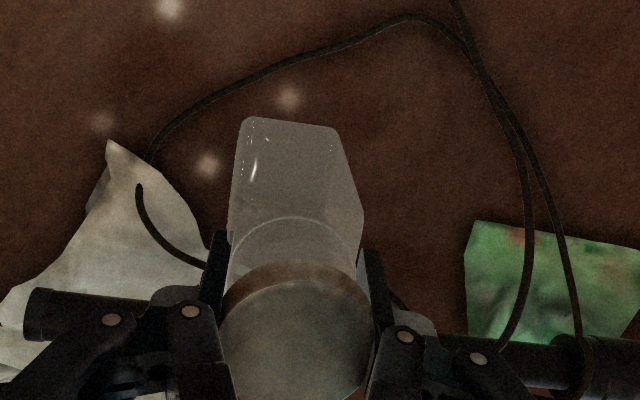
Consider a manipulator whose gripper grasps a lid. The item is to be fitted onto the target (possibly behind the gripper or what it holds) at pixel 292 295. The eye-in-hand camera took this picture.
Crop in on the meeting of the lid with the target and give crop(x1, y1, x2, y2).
crop(220, 150, 470, 400)
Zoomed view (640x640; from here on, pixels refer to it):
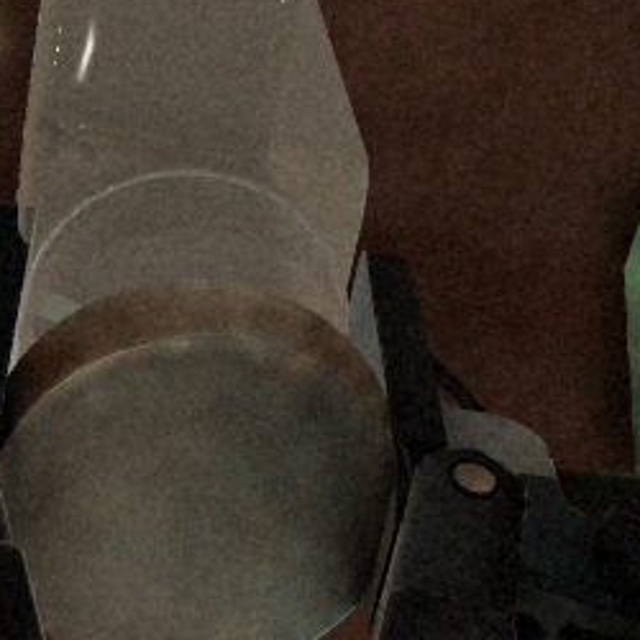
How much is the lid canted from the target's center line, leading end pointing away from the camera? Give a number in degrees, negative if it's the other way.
0
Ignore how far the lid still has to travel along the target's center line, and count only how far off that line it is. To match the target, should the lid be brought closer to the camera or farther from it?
Closer
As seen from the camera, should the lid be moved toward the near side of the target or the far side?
near
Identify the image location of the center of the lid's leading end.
(190, 456)
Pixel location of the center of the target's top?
(186, 372)
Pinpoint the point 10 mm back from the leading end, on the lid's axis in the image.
(191, 513)
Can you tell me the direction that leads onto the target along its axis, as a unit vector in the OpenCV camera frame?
[-0.05, -0.40, 0.92]
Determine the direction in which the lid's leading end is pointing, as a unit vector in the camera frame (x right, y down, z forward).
[-0.06, -0.40, 0.91]
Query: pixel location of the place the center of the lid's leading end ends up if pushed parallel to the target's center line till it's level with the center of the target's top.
(189, 431)
